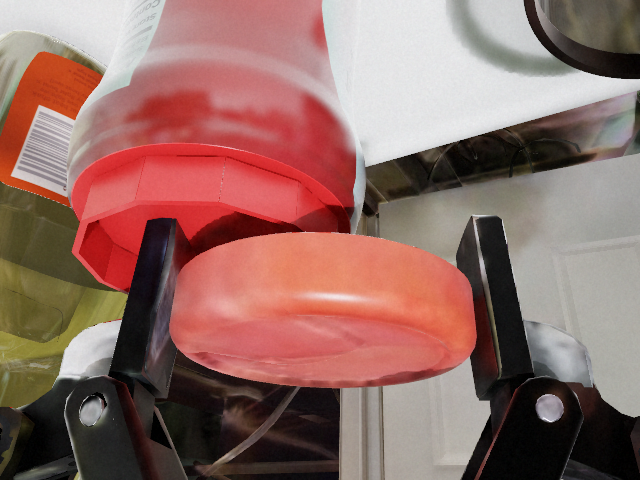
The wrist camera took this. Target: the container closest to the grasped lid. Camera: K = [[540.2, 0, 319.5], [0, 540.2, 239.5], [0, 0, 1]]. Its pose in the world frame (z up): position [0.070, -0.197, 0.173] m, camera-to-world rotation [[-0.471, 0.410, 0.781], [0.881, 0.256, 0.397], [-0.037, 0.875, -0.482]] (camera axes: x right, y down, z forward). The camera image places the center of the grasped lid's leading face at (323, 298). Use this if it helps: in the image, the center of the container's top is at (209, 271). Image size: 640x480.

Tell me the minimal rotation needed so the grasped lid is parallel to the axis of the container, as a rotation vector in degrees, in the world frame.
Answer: [1, -1, 0]
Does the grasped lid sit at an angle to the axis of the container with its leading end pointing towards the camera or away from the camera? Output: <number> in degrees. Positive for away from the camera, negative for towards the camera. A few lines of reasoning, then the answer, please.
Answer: Leading end at (323, 298)
10 mm back along its center line: (322, 341)
If it were straight, that would be at (322, 341)
The difference has a component of 0.3 px away from the camera
At about 1.54 px/mm, that's 0.3 / 1.54 = 0.2 mm
Its back end leans asin(0.2 / 10) = 1° that way, so its leading end points towards the camera
Final answer: -1
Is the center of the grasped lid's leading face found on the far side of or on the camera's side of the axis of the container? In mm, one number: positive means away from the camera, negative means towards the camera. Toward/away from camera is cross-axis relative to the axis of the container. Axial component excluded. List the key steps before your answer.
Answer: Leading end at (323, 298), container at (209, 271)
Gap along the axis ≈ 4.0 mm
Pushed straight on, it lands at (324, 282)
Its miss has a component of 1.2 px away from the camera
Scale that way ≈ 1.83 px/mm
Offset = 1.2 / 1.83 = 0.7 mm
Final answer: 0.7
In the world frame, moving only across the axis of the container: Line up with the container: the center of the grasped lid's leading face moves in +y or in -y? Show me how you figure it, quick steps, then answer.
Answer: Move right ≈ -26.1 mm, along [-0.36, 0.93, 0.00]
Move away from the camera ≈ -0.7 mm, along [0.93, 0.36, 0.00]
y: -26.1 × 0.93 + -0.7 × 0.36 = -24.5 mm
Final answer: -y
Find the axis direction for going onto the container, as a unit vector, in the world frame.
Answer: [0.00, 0.00, -1.00]
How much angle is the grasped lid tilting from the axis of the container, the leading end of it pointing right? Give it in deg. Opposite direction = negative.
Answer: 0
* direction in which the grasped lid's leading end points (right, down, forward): [0.04, -0.88, 0.46]
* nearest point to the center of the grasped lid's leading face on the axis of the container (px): (207, 287)
